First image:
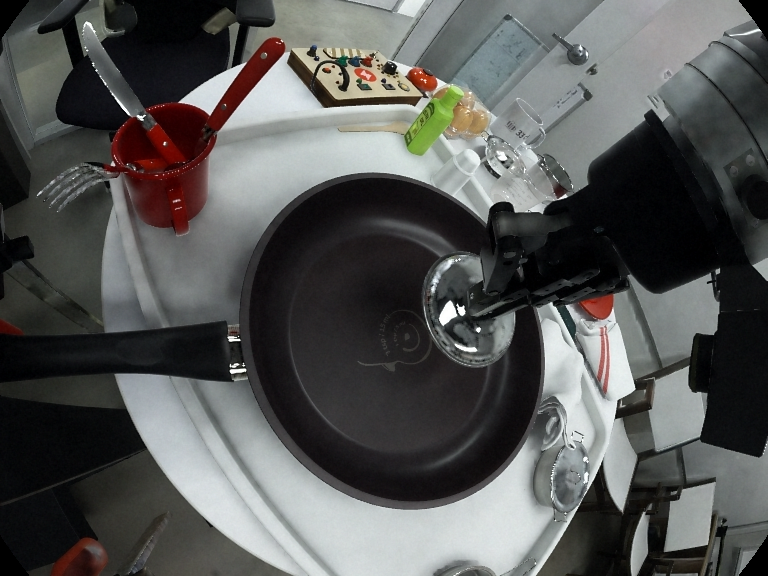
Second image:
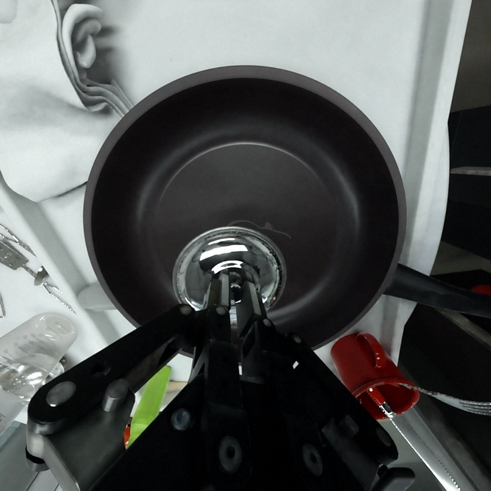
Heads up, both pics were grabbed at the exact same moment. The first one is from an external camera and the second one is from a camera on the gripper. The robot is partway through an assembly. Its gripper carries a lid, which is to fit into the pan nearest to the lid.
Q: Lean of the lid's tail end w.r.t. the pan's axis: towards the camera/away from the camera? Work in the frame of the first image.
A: Towards
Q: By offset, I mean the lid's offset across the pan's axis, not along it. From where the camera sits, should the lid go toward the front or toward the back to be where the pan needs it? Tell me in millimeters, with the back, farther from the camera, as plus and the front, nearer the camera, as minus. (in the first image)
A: -13.9 mm
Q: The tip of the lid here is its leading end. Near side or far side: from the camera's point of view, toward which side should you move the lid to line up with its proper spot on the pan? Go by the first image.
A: Near side
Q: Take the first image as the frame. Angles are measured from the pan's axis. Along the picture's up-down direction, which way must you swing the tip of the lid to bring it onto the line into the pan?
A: Downward
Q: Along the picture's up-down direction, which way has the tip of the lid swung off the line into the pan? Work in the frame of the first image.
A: Upward
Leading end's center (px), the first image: [472, 308]
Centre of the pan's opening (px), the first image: [433, 321]
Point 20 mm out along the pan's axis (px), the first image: [447, 314]
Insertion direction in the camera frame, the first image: [-0.45, 0.36, 0.82]
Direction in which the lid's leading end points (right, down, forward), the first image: [-0.38, 0.27, 0.88]
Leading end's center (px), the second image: [231, 280]
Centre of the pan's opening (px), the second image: [247, 263]
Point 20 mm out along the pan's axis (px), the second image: [247, 273]
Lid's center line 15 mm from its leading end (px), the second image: [232, 289]
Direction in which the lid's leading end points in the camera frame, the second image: [-0.12, -0.33, 0.93]
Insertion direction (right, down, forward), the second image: [-0.01, -0.40, 0.92]
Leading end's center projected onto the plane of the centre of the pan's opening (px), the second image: [233, 260]
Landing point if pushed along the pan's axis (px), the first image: [446, 320]
